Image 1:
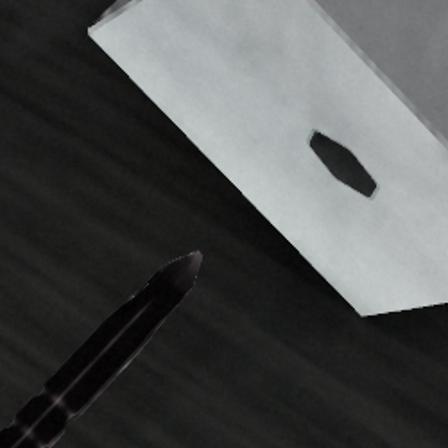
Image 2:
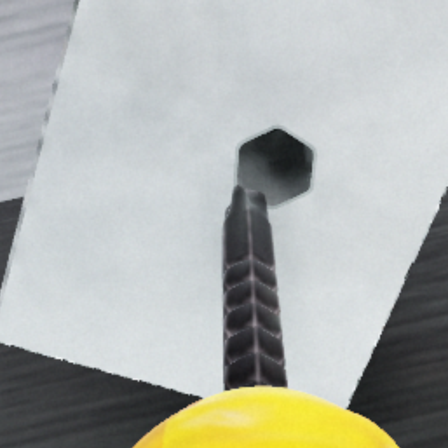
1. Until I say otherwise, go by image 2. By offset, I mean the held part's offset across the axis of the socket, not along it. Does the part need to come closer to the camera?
No.
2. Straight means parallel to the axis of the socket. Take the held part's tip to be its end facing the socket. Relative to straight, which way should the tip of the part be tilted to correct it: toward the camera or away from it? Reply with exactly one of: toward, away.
toward
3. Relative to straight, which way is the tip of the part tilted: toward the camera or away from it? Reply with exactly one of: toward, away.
away
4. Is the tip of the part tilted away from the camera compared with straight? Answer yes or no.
yes
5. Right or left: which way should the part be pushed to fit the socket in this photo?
It should be pushed to the right.
